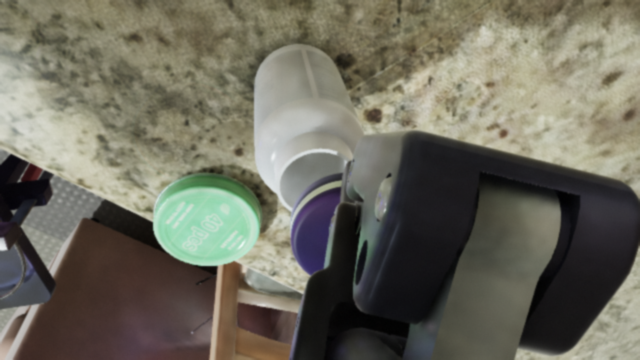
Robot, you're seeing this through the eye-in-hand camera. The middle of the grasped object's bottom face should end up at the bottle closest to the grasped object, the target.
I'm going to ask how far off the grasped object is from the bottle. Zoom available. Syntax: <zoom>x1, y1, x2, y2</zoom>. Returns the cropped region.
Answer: <zoom>210, 90, 420, 300</zoom>
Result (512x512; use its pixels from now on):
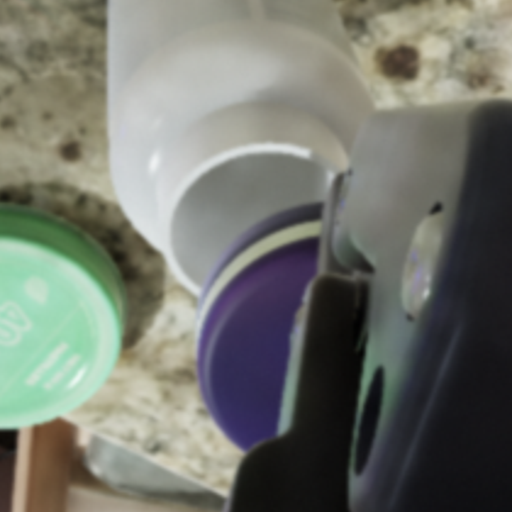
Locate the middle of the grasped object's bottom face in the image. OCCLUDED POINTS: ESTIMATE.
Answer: (328, 318)
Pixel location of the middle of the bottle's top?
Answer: (262, 231)
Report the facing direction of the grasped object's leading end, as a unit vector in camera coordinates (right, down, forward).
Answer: [-0.06, -0.45, 0.89]
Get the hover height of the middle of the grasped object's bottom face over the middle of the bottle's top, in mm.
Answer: 22 mm
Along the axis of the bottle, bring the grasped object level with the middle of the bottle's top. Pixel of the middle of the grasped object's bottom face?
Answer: (306, 235)
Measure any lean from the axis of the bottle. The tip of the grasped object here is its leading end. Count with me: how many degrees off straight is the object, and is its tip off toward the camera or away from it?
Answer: 8 degrees, away from the camera.
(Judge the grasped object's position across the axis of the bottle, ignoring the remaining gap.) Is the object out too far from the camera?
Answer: Yes
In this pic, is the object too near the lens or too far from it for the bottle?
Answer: Too far
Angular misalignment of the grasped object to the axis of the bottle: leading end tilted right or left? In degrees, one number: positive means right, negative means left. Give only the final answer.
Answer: 2
